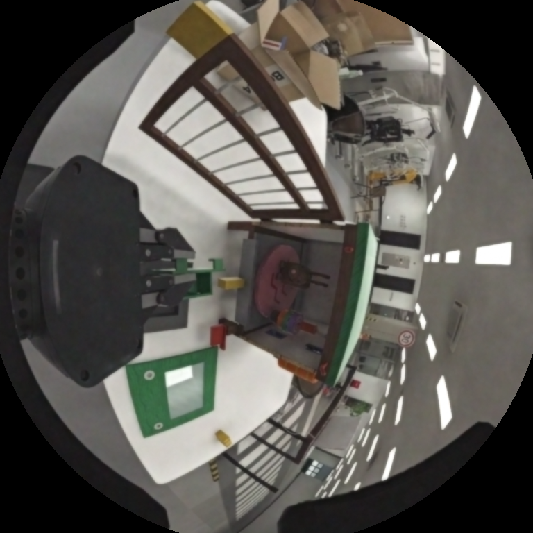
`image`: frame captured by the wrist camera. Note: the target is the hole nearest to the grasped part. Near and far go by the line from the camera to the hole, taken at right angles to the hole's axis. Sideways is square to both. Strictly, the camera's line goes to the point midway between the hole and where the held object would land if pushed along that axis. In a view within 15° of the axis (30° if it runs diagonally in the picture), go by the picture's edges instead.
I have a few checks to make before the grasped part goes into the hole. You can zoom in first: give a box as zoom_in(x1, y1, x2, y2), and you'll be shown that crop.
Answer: zoom_in(130, 220, 270, 360)
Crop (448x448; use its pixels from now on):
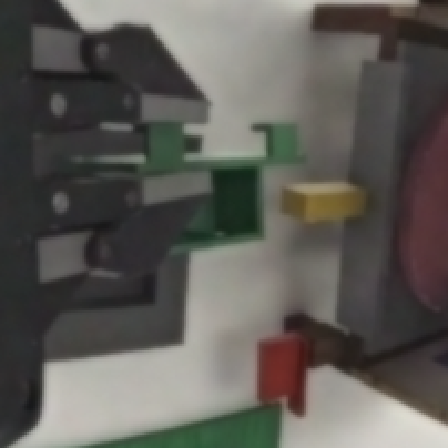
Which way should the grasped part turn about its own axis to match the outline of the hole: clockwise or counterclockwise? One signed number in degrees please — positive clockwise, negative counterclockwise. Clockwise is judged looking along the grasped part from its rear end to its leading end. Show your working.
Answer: Across its leading end, its midline runs from [143, 156] to [147, 241]
Matched to the hole, that would run from [146, 156] to [144, 241]
So it's rolled about 5° counterclockwise
So: 5
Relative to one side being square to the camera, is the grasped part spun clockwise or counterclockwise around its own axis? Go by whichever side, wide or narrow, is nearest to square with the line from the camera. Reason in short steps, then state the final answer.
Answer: Across its leading end, its midline runs from [143, 156] to [147, 241]
Square to the camera, that would run from [150, 156] to [141, 241]
So it's rolled about 11° counterclockwise
So: Counterclockwise
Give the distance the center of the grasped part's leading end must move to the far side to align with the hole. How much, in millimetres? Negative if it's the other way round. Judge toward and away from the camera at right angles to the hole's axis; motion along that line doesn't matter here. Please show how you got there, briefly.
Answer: Leading end at [145, 199], hole at [77, 265]
Gap along the axis ≈ 11.7 mm
Pushed straight in, it lands at [132, 192]
Its miss has a component of 6.7 px to the far side
Scale that way ≈ 2.38 px/mm
Offset = 6.7 / 2.38 = 2.8 mm
So: -2.8
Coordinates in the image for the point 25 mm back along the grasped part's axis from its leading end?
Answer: [181, 203]
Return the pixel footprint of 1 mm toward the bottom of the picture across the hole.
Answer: 2.7
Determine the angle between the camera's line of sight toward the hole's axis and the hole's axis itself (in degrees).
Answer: 27
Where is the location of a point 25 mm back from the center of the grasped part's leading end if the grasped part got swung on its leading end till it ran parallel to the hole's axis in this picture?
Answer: [177, 215]
